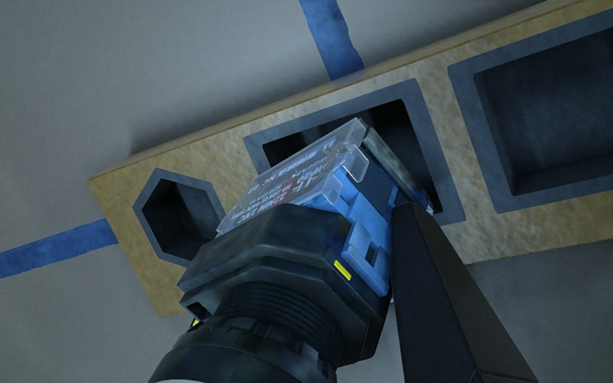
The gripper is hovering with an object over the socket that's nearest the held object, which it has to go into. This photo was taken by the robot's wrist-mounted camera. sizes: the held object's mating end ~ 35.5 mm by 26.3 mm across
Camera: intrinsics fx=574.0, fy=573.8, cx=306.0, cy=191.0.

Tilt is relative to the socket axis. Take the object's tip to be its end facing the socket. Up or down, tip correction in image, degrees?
Down 14°
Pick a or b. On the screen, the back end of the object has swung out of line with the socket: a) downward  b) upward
a
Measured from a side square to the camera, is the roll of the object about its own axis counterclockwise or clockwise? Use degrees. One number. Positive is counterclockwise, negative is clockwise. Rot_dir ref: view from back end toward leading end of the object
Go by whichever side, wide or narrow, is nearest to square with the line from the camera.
-32
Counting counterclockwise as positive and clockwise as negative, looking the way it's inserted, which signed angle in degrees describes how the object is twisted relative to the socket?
13°
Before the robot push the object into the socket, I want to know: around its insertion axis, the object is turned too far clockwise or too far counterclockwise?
Too far counterclockwise
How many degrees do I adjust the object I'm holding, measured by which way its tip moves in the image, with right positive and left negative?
3°
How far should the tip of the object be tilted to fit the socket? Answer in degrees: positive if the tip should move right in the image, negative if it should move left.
+3°
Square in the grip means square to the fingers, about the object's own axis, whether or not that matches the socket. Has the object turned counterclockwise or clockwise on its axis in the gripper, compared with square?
Counterclockwise
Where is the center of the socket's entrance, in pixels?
(348, 176)
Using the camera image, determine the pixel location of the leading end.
(340, 191)
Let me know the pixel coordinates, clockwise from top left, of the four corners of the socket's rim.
(261, 144), (402, 97), (444, 211), (304, 243)
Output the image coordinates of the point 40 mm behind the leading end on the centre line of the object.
(276, 337)
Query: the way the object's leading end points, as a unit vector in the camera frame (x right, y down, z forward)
[0.31, -0.60, 0.73]
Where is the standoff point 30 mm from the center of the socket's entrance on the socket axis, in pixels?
(299, 236)
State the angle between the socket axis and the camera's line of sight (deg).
29°
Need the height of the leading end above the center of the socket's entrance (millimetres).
8.4 mm
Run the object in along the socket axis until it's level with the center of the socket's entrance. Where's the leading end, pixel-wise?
(352, 177)
